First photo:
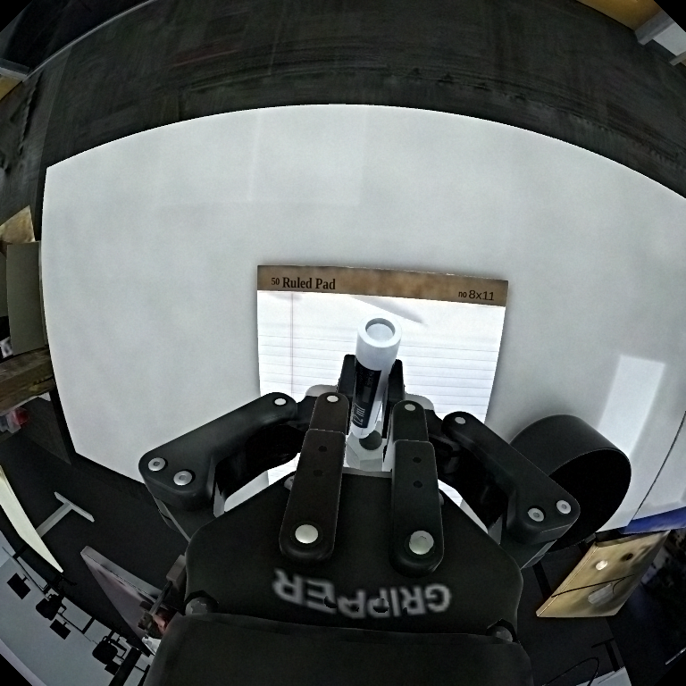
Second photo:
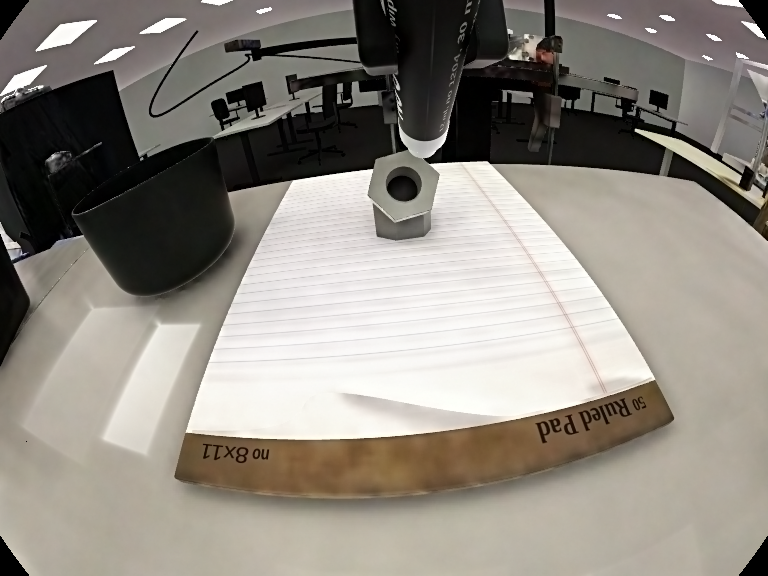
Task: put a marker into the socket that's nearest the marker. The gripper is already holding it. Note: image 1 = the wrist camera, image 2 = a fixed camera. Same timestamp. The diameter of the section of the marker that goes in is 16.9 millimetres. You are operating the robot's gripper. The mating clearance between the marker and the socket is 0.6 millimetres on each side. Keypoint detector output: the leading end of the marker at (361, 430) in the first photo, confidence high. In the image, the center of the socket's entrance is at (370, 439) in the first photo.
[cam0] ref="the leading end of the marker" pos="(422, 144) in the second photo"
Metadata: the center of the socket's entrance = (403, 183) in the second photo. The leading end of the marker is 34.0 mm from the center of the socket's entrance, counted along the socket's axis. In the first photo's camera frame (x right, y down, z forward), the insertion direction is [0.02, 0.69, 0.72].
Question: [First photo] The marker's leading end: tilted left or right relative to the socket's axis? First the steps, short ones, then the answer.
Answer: Leading end at (361, 430)
50 mm back along its center line: (368, 395)
If it were straight, that would be at (363, 385)
The difference has a component of 5.1 px right
At about 1.88 px/mm, that's 5.1 / 1.88 = 2.7 mm
Its tail end leans asin(2.7 / 50) = 3° that way, so its leading end points left
Answer: Left
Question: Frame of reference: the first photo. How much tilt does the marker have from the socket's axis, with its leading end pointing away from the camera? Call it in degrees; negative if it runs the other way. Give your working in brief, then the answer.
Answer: Leading end at (361, 430)
50 mm back along its center line: (368, 395)
If it were straight, that would be at (363, 385)
The difference has a component of 8.4 px toward the camera
At about 1.53 px/mm, that's 8.4 / 1.53 = 5.5 mm
Its tail end leans asin(5.5 / 50) = 6° that way, so its leading end points away from the camera
Answer: 6
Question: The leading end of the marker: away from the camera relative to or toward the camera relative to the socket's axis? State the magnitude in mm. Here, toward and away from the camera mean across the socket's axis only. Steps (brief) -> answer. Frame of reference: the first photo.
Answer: Leading end at (361, 430), socket at (370, 439)
Gap along the axis ≈ 34.0 mm
Pushed straight in, it lands at (359, 451)
Its miss has a component of 12.3 px toward the camera
Scale that way ≈ 1.17 px/mm
Offset = 12.3 / 1.17 = 10.5 mm
Answer: 10.5 mm toward
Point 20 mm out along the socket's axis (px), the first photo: (372, 427)
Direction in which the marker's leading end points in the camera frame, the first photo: [-0.02, 0.61, 0.80]
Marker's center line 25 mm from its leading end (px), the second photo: (424, 117)
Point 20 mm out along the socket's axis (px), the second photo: (405, 177)
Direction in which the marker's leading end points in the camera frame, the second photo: [0.09, -0.08, 0.99]
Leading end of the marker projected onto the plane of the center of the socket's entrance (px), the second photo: (416, 162)
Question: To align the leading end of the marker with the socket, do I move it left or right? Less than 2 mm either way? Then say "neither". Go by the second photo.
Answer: Left
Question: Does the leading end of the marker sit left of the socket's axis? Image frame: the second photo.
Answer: No
